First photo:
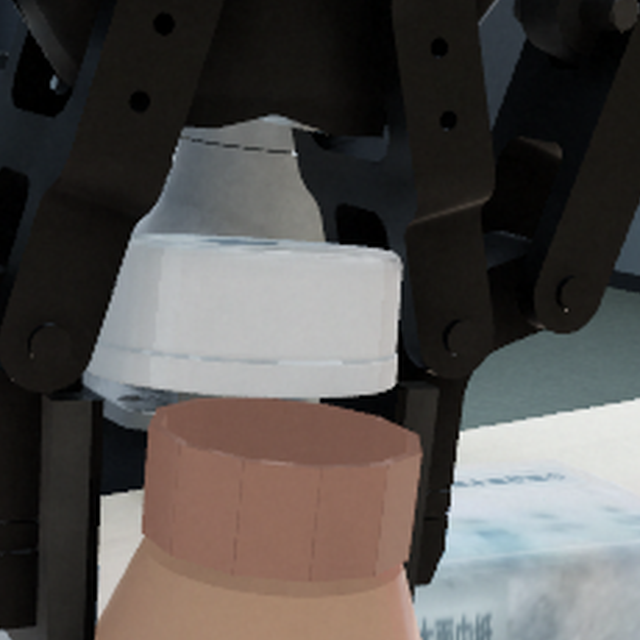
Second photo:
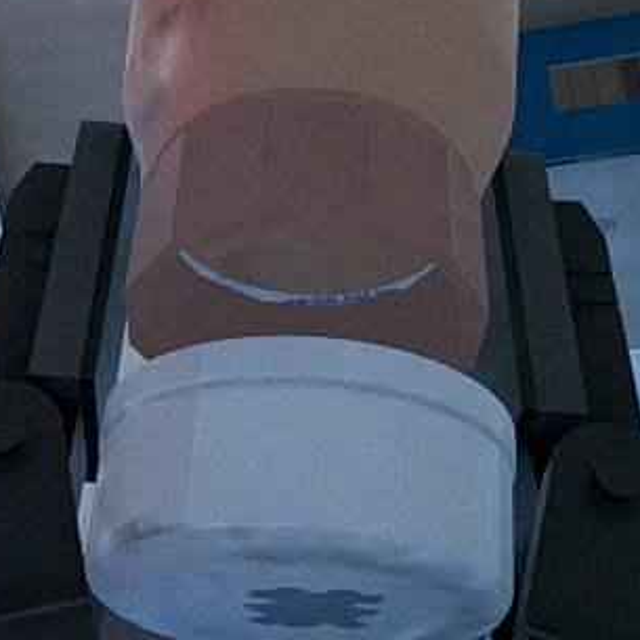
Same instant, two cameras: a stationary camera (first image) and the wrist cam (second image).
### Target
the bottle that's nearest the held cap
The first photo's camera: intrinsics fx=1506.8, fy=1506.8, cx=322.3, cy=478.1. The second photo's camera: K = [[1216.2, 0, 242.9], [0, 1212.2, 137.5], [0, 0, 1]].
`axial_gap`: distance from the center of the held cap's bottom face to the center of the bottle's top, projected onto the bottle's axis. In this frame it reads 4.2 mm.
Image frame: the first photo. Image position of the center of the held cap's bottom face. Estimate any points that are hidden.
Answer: (241, 375)
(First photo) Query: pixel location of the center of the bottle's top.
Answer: (286, 428)
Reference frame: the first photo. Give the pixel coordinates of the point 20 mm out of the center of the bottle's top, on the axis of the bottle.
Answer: (300, 271)
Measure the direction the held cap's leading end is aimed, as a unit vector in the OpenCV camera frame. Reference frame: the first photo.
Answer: [-0.06, 0.98, 0.19]
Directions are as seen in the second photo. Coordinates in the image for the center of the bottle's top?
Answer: (303, 332)
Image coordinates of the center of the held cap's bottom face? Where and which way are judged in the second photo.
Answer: (307, 431)
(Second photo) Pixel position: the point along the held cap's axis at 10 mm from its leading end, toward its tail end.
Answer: (302, 529)
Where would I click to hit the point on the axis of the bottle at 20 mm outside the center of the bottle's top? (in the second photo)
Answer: (297, 530)
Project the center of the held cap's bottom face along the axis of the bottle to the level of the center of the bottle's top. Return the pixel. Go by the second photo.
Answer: (307, 394)
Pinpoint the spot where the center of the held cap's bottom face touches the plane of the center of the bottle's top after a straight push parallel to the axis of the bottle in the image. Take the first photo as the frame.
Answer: (239, 406)
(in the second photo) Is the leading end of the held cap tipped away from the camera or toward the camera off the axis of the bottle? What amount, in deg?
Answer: toward, 5°
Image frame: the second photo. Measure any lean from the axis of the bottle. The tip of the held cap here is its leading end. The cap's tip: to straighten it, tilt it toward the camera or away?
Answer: Away, by 5°.
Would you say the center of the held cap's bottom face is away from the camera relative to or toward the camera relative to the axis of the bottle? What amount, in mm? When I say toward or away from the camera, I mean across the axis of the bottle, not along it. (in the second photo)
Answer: away, 11.4 mm
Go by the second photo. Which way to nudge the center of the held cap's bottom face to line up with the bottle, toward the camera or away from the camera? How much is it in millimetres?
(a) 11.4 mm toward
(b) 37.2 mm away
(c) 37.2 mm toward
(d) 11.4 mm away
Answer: a
